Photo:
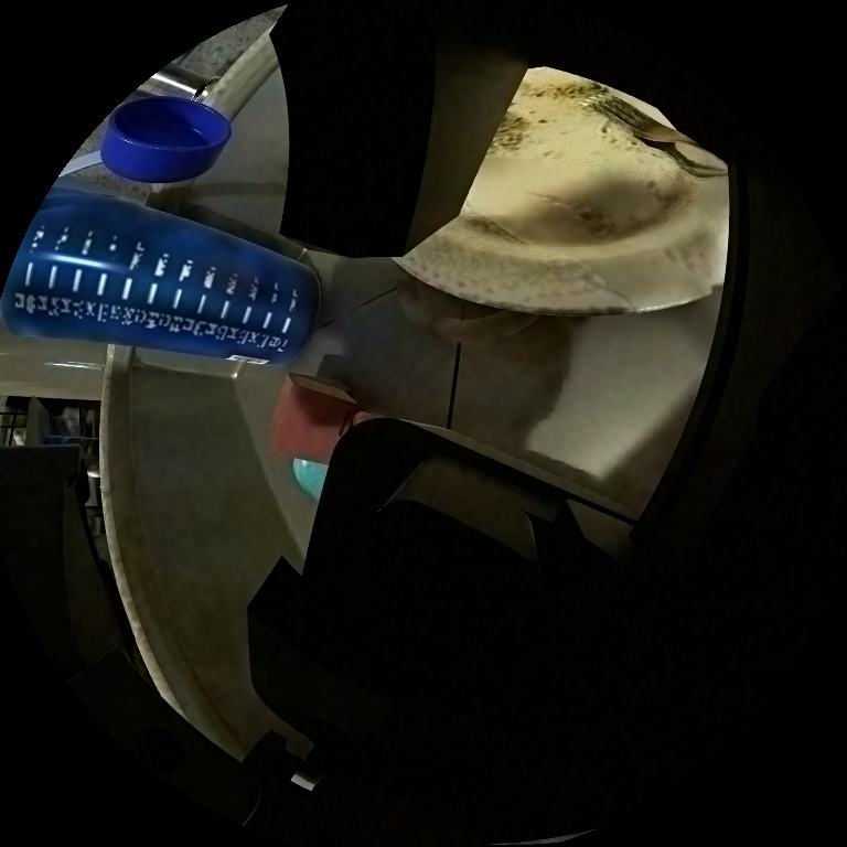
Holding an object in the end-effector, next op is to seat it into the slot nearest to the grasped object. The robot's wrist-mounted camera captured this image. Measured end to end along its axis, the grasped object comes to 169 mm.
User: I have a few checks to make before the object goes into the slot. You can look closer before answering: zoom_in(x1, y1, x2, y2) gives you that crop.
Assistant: zoom_in(290, 330, 410, 450)
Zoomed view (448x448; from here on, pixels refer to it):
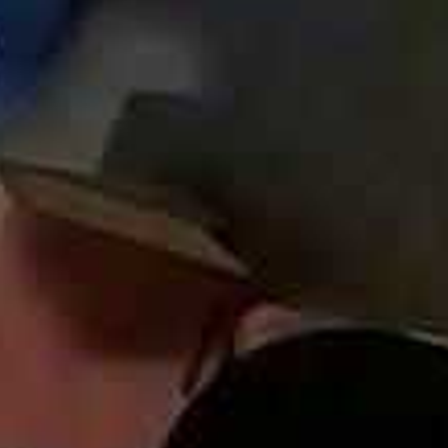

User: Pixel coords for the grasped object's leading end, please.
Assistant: (241, 327)

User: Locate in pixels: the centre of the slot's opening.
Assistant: (201, 351)

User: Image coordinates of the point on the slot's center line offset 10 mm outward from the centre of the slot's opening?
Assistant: (219, 374)

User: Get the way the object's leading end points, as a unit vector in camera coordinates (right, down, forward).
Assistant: [-0.60, -0.42, 0.68]

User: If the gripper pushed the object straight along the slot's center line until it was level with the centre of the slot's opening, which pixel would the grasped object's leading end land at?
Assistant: (225, 310)

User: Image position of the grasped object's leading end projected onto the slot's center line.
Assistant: (216, 370)

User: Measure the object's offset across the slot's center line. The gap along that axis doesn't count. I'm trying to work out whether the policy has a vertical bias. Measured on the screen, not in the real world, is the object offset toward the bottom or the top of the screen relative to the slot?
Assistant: Top

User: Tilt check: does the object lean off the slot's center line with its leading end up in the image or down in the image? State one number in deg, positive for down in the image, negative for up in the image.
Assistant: -7

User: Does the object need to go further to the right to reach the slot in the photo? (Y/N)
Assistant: N

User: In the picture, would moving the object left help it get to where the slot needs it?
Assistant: Yes

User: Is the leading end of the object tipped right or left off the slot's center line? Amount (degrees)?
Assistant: Left, 7 deg
